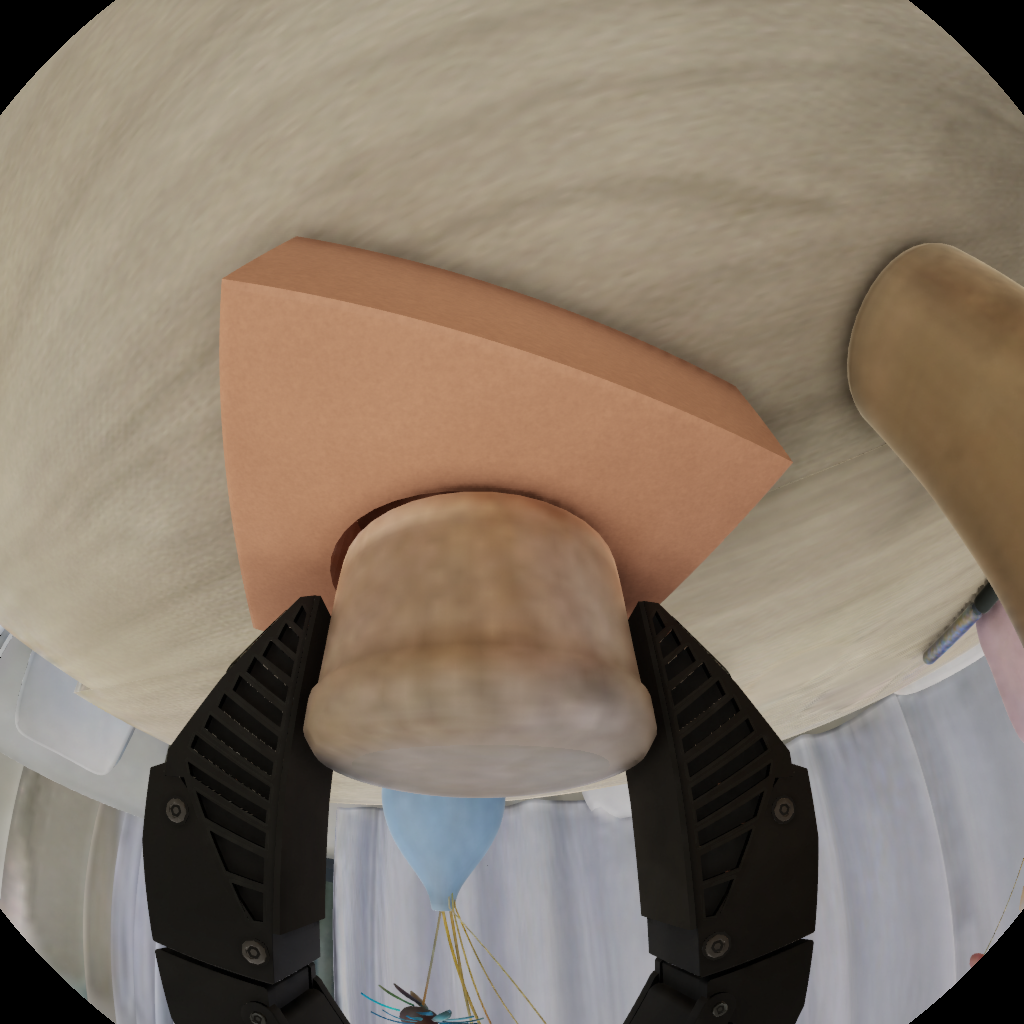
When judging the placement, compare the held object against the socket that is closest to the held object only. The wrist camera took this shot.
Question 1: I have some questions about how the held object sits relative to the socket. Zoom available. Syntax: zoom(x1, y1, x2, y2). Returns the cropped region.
zoom(290, 350, 800, 860)
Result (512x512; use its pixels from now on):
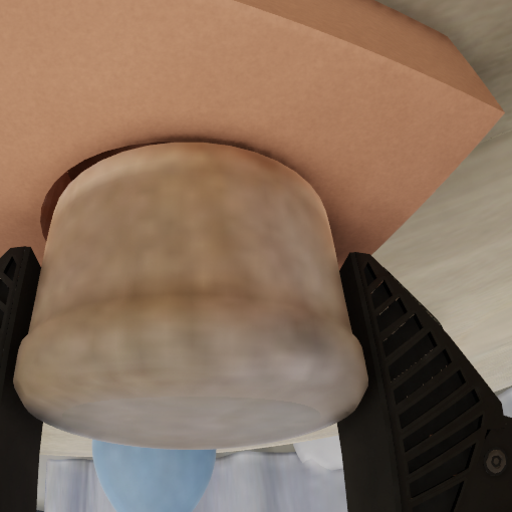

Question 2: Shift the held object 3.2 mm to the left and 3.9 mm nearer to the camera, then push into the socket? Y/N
No. That move goes the wrong way. Move the held object 3.2 mm to the left and 3.9 mm further from the camera. Then push it straight in.

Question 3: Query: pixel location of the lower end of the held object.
x=190, y=242

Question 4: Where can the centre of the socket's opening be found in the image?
x=176, y=243

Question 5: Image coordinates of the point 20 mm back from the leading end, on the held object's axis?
x=190, y=318

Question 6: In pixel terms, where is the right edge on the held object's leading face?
x=322, y=242

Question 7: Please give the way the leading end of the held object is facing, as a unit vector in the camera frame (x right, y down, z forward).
[-0.04, -0.70, 0.72]

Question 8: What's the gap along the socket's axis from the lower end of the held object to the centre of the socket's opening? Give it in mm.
2.1 mm

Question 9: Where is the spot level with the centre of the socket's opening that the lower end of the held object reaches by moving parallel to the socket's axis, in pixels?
x=190, y=234

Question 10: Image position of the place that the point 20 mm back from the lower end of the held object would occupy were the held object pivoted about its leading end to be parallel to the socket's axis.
x=189, y=319

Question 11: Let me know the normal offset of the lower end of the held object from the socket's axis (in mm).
5.1

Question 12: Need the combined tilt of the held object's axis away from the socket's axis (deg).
1
